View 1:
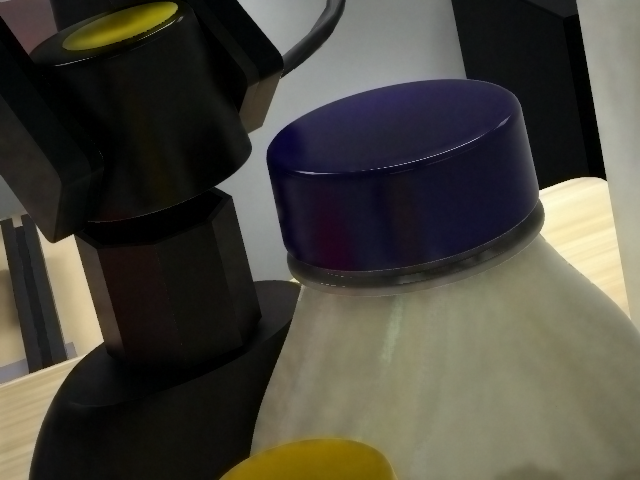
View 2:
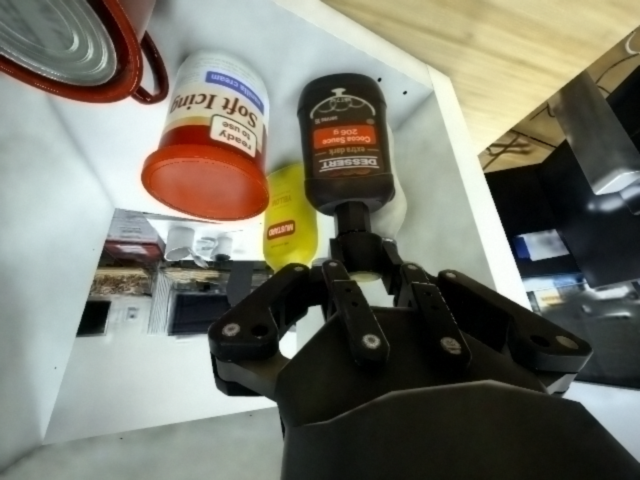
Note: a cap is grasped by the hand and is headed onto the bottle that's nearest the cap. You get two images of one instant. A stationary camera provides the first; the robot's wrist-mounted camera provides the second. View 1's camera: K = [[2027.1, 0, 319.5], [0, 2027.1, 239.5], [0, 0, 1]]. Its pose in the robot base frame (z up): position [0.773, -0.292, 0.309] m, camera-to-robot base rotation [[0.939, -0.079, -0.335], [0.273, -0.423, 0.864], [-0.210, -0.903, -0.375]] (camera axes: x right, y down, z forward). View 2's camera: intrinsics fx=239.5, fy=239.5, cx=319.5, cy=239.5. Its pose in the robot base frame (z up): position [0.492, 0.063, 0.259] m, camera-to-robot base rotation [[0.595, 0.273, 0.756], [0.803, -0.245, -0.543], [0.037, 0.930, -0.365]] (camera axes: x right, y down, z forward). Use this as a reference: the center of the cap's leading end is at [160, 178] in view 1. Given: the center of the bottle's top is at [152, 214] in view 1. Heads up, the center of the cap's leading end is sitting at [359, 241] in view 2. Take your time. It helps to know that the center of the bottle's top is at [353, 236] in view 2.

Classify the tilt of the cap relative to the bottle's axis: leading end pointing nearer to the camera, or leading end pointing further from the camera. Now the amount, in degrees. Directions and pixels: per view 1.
nearer, 1°
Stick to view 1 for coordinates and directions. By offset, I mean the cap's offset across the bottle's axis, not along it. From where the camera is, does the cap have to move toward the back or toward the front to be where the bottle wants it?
front
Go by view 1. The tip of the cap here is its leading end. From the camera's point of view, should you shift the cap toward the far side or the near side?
The near side
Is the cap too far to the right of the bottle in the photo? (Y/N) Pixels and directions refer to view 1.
Y
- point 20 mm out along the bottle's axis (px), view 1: [122, 101]
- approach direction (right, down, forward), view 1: [0.21, 0.90, 0.38]
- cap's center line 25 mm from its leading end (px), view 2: [360, 275]
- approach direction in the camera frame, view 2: [-0.04, -0.93, 0.37]
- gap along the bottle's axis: 4.7 mm
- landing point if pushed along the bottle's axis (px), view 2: [358, 235]
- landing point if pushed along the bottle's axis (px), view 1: [167, 204]
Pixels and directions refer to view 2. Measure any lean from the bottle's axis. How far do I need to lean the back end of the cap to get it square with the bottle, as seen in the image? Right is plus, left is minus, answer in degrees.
3°
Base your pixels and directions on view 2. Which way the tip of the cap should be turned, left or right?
It should be turned to the left.
